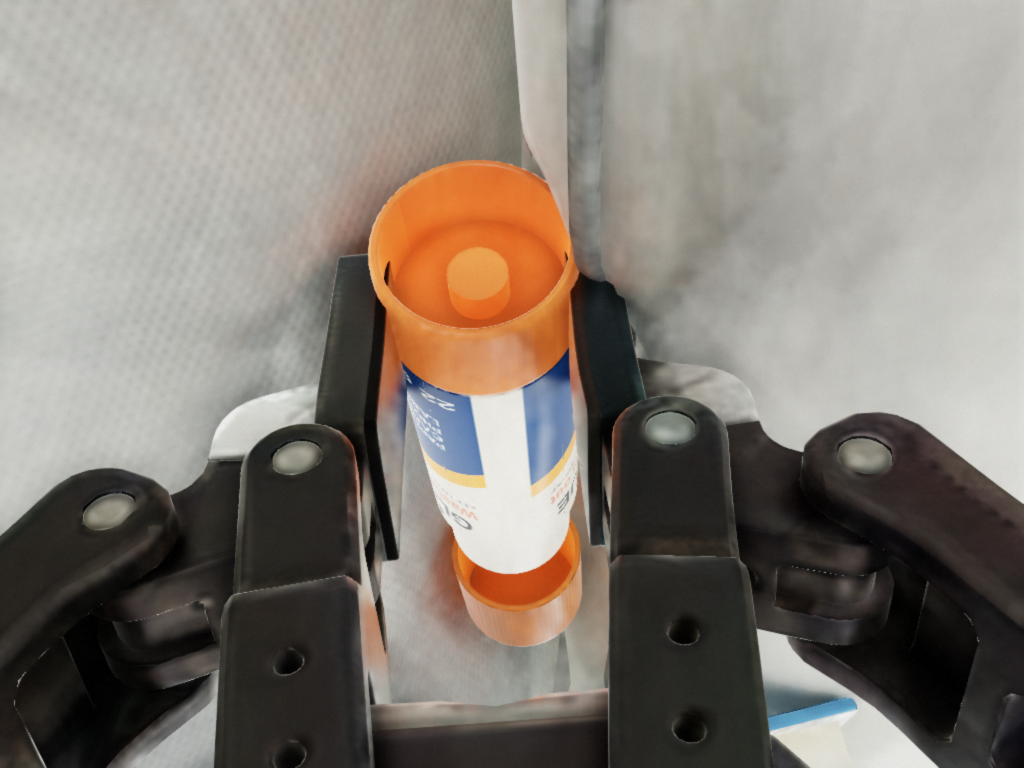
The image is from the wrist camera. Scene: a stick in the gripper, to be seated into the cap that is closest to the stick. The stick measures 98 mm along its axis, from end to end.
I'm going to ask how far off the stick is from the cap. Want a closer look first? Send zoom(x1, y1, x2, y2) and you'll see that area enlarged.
zoom(330, 170, 760, 600)
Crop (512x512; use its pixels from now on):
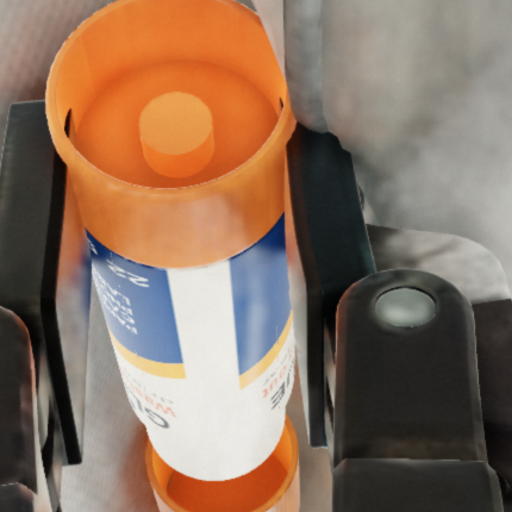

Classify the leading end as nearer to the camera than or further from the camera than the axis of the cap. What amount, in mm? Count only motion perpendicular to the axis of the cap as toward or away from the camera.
Further, 2 mm

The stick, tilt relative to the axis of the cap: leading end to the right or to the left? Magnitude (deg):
Left, 1°

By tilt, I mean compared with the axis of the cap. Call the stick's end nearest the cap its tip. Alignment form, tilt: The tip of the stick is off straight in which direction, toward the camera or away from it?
The tip is off straight by 4° away from the camera.

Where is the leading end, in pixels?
(215, 413)

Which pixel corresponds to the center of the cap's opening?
(221, 451)

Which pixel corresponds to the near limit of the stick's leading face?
(226, 479)

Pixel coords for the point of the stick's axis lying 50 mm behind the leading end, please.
(197, 285)

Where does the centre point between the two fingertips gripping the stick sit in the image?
(178, 162)

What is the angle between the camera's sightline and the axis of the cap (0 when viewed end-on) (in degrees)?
23°

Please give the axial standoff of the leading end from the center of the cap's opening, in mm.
13 mm

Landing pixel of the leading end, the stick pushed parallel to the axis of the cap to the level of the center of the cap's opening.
(220, 443)

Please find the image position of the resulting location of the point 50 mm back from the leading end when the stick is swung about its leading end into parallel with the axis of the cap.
(189, 260)
